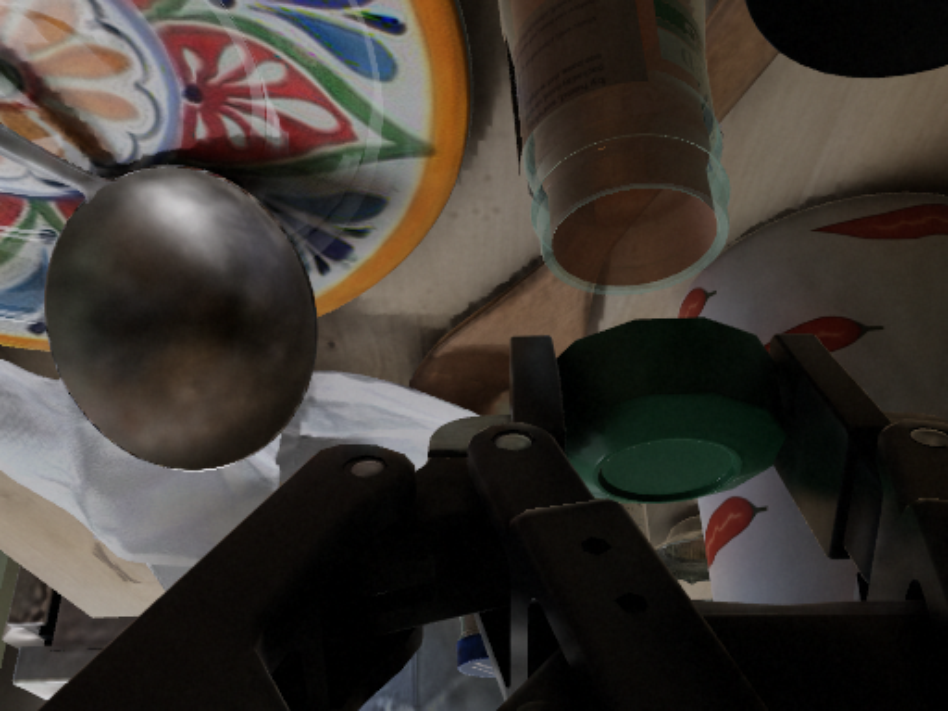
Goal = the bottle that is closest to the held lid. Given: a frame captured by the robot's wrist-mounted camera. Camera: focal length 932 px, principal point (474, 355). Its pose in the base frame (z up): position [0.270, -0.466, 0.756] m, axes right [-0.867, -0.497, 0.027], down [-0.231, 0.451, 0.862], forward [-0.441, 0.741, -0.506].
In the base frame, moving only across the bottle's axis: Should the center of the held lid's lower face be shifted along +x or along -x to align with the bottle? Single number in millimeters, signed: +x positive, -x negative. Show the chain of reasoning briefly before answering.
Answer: Move right ≈ -0.1 mm, along [-0.73, -0.68, 0.00]
Move to the far side ≈ -6.0 mm, along [-0.68, 0.73, 0.00]
x: -0.1 × -0.73 + -6.0 × -0.68 = 4.2 mm
So: 4.2

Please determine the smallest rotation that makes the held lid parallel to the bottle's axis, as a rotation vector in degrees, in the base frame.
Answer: [-2, -3, 0]

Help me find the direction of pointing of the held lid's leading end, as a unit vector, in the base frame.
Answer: [-0.05, 0.04, -1.00]

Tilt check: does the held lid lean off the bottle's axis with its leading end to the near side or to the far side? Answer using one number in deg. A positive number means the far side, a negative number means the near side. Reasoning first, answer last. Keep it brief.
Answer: Leading end at (654, 383)
10 mm back along its center line: (661, 433)
If it were straight, that would be at (662, 434)
The difference has a component of 1.4 px to the near side
At about 2.46 px/mm, that's 1.4 / 2.46 = 0.6 mm
Its tail end leans asin(0.6 / 10) = 3° that way, so its leading end points to the far side
So: 3

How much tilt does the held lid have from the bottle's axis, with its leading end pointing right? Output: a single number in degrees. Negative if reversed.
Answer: 1

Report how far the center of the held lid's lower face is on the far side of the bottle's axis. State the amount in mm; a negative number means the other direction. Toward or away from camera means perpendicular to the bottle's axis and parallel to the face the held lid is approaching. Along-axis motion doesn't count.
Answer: 6.0

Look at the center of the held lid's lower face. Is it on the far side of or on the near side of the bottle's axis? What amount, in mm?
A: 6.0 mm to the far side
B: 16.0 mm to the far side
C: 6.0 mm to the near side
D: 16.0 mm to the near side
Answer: A

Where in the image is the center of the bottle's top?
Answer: (634, 243)

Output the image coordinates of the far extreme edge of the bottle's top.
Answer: (641, 295)

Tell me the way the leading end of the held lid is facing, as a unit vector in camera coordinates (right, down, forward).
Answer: [-0.01, -0.83, 0.55]

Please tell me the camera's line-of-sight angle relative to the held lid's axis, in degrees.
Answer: 59

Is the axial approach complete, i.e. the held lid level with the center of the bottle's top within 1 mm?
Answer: no

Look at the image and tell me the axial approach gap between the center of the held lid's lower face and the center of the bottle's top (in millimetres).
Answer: 26.4

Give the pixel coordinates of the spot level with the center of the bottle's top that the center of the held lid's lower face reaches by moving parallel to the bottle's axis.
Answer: (637, 262)
